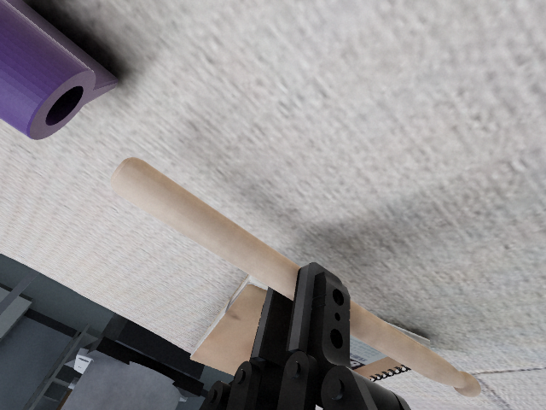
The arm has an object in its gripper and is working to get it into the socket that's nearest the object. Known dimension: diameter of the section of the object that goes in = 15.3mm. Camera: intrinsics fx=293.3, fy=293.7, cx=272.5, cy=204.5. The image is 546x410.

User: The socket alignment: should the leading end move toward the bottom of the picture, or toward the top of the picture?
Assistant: Up
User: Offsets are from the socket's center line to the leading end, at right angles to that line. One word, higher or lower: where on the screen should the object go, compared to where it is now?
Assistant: higher
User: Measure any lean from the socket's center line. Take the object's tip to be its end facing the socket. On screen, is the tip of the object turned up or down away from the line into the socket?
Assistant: down
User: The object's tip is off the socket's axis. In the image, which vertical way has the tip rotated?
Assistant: Down
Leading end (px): [117, 168]
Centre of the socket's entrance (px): [65, 105]
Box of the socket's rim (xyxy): [45, 86, 83, 125]
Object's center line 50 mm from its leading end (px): [232, 240]
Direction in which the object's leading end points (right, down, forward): [-0.76, -0.55, -0.35]
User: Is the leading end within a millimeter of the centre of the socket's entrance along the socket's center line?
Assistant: No
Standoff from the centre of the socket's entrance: 24 mm
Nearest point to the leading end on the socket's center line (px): [130, 153]
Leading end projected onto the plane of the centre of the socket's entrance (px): [50, 121]
